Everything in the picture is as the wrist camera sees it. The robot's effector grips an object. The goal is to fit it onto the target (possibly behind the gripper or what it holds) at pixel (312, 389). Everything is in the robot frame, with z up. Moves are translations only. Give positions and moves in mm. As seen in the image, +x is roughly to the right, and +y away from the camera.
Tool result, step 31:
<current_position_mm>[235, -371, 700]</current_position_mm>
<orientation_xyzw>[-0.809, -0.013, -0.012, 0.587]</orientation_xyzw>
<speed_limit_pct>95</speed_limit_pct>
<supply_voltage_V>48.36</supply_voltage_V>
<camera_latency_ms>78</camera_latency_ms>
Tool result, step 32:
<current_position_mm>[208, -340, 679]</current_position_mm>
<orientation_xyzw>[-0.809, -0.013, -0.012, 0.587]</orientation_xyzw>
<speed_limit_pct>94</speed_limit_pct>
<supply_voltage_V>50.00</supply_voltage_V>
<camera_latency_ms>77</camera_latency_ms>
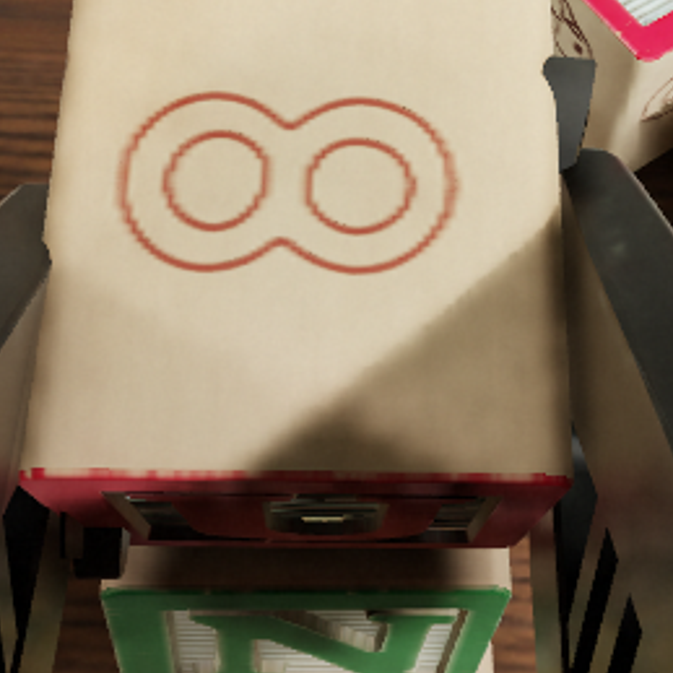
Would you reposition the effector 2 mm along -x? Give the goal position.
[206, -340, 679]

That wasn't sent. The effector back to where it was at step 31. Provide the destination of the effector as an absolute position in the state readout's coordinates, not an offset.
[235, -371, 700]
